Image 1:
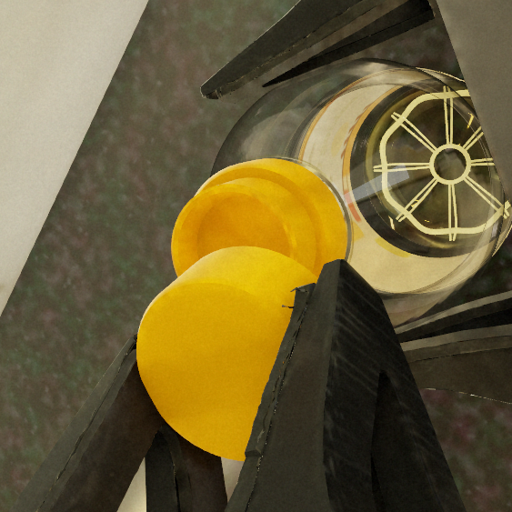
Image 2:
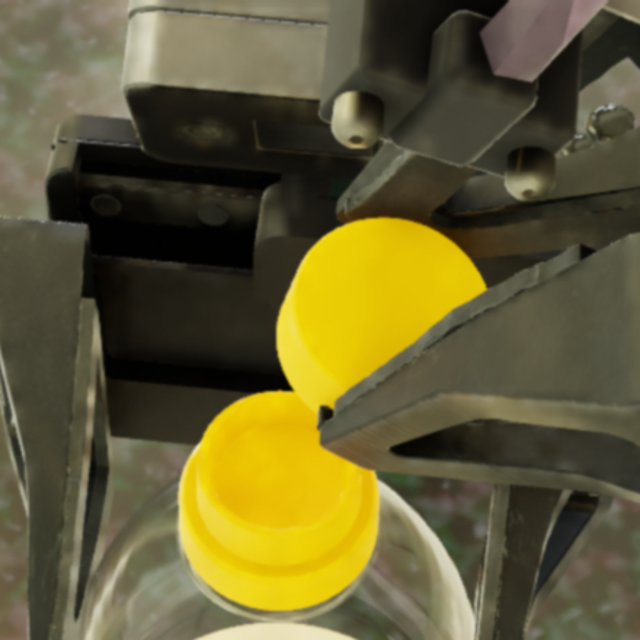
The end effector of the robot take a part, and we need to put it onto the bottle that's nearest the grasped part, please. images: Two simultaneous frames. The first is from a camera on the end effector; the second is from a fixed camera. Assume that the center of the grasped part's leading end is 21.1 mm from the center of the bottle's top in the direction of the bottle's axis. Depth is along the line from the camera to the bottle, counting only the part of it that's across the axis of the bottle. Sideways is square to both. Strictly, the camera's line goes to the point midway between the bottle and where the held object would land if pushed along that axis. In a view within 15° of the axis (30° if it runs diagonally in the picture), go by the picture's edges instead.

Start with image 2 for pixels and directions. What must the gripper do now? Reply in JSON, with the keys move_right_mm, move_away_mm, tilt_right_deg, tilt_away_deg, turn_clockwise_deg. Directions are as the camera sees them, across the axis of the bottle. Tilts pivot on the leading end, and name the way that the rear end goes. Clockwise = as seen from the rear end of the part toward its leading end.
{"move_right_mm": -13.6, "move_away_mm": -8.4, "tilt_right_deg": -10, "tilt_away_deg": 6, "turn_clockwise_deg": 0}
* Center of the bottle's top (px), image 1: (231, 253)
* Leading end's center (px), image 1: (258, 335)
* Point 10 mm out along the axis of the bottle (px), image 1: (207, 262)
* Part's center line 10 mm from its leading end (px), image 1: (231, 367)
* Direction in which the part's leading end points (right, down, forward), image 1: [0.39, -0.36, 0.85]
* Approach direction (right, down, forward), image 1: [0.37, -0.17, 0.91]
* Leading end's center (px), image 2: (375, 343)
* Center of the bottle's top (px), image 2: (279, 460)
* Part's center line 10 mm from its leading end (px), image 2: (390, 314)
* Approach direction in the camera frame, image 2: [0.01, 0.43, 0.90]
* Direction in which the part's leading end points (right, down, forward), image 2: [-0.16, 0.31, 0.94]
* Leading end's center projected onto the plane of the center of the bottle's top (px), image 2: (370, 415)
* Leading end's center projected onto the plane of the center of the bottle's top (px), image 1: (302, 305)
